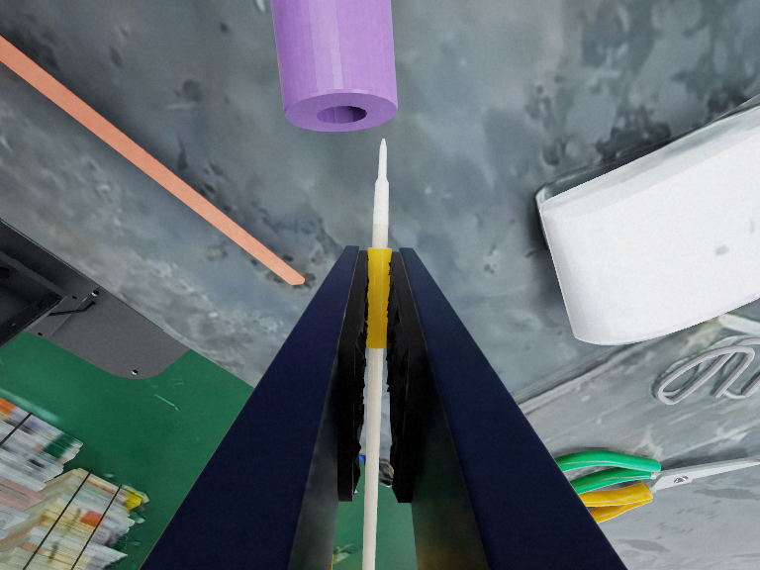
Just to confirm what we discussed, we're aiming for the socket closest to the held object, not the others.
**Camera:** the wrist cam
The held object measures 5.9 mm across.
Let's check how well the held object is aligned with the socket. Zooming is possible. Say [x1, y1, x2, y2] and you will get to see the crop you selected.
[300, 30, 520, 250]
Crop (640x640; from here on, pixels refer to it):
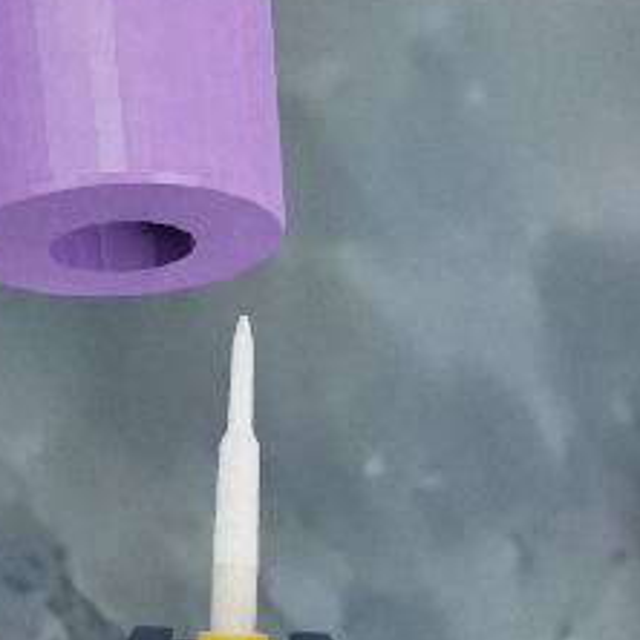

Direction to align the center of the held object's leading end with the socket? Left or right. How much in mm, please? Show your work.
Leading end at (243, 317), socket at (122, 248)
Gap along the axis ≈ 6.0 mm
Pushed straight in, it lands at (238, 238)
Its miss has a component of 115.6 px right
Scale that way ≈ 12.34 px/mm
Offset = 115.6 / 12.34 = 9.4 mm
=> 9.4 mm left

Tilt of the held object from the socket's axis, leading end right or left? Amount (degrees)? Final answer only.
7° right

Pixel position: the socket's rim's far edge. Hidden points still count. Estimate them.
(128, 271)

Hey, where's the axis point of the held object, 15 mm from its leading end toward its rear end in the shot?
(237, 504)

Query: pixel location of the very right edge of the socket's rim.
(196, 242)

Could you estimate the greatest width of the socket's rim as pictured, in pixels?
148

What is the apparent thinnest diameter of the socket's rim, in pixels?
50
